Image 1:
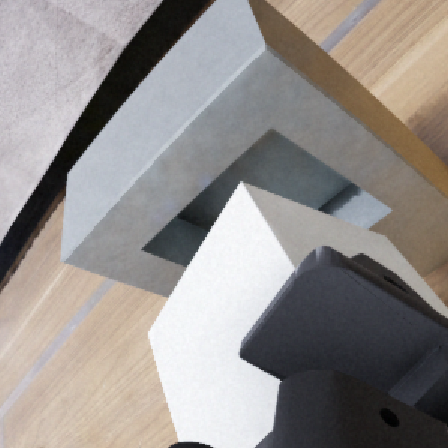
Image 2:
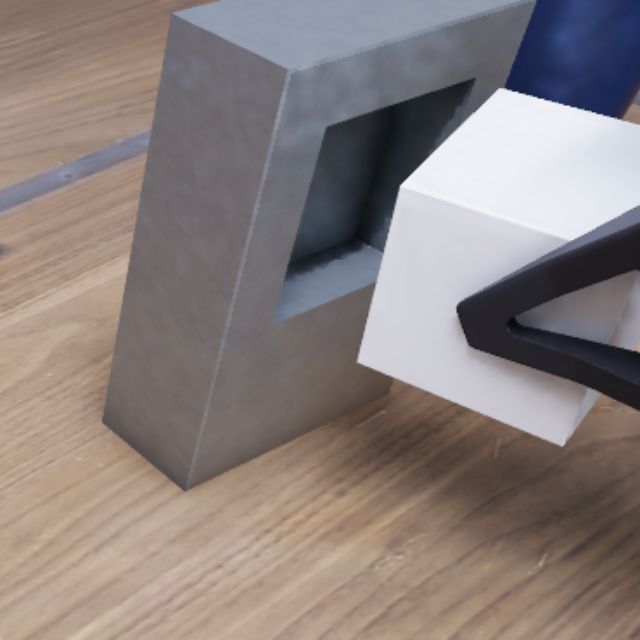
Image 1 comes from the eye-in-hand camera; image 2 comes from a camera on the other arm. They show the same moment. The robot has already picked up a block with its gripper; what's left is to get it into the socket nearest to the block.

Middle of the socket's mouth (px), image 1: (271, 230)
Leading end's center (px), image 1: (271, 284)
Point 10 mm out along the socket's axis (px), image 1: (277, 251)
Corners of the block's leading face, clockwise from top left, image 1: (240, 180), (385, 235), (292, 353), (147, 333)
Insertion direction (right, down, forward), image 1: [-0.24, -0.73, 0.65]
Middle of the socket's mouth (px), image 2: (371, 204)
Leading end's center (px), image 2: (426, 228)
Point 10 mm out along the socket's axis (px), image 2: (395, 217)
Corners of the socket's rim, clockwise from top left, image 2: (326, 126), (476, 77), (407, 268), (271, 325)
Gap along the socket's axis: 23.6 mm
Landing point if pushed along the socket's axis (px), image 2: (366, 196)
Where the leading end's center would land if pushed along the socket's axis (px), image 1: (257, 232)

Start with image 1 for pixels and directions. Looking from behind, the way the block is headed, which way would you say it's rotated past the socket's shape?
Counterclockwise.

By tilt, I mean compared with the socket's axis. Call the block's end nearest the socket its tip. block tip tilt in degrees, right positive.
-11

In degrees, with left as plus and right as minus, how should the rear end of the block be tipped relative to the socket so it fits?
+11°

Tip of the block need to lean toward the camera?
Yes

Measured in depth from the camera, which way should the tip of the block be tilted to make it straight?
Toward the camera

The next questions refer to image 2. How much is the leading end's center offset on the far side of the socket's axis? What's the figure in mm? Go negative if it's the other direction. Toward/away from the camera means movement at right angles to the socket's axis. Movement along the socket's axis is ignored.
-5.1

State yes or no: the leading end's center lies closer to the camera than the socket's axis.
Yes
